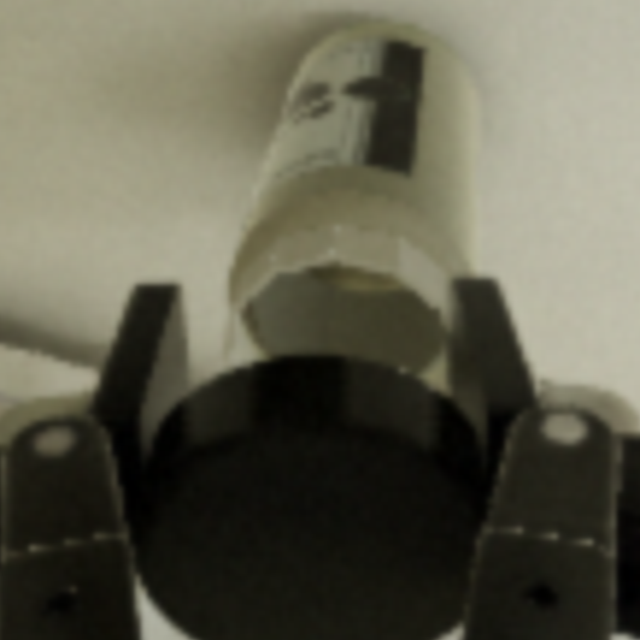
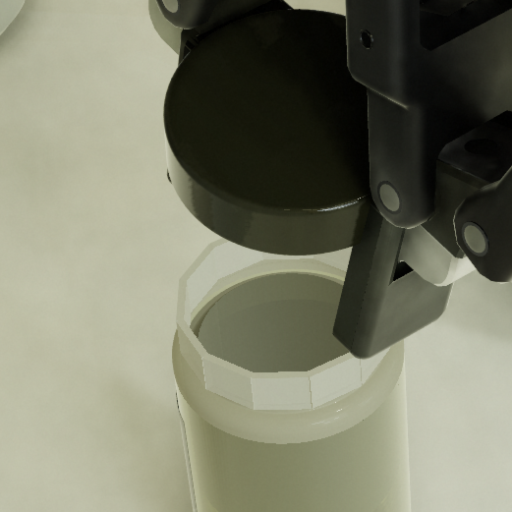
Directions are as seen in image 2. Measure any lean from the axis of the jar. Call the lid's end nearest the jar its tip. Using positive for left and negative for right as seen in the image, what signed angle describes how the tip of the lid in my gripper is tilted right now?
2°
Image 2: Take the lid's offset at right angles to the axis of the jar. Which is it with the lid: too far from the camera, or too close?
Too far from the camera, 3.3 mm.
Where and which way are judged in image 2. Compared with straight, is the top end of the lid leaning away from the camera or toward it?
Toward
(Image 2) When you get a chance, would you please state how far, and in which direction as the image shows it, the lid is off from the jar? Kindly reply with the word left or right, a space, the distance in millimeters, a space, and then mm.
right 4.9 mm
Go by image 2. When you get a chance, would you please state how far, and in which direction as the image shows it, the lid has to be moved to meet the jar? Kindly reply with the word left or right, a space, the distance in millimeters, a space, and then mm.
left 4.9 mm
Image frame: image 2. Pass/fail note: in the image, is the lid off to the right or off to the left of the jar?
Off to the right
